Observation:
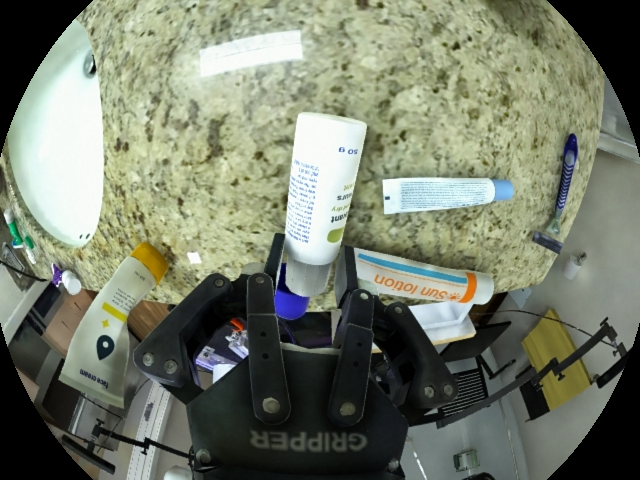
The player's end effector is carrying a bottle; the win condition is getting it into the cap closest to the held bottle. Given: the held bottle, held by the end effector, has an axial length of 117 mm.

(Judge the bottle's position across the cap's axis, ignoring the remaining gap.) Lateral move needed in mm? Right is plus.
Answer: -12 mm
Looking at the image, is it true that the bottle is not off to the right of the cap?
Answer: No
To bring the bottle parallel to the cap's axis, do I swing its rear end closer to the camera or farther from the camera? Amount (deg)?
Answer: Farther, 1°
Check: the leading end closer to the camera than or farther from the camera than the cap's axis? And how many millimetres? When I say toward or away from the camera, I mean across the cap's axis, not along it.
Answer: Closer, 8 mm
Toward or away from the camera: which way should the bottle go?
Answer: Away from the camera
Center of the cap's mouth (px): (291, 277)
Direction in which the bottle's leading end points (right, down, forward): [-0.15, 0.80, 0.58]
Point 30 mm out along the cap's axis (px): (295, 248)
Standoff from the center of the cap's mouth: 7 mm
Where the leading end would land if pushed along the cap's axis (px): (305, 287)
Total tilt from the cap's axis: 1°
